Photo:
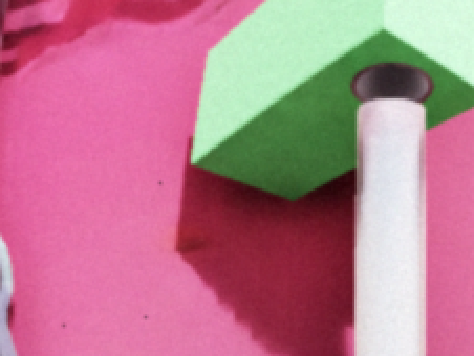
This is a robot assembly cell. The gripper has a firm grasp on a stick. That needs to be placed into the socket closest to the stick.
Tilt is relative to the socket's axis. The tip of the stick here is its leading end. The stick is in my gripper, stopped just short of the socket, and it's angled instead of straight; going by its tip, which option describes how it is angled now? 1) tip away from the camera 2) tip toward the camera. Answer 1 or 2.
2
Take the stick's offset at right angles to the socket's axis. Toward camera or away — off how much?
1.7 mm away from the camera.
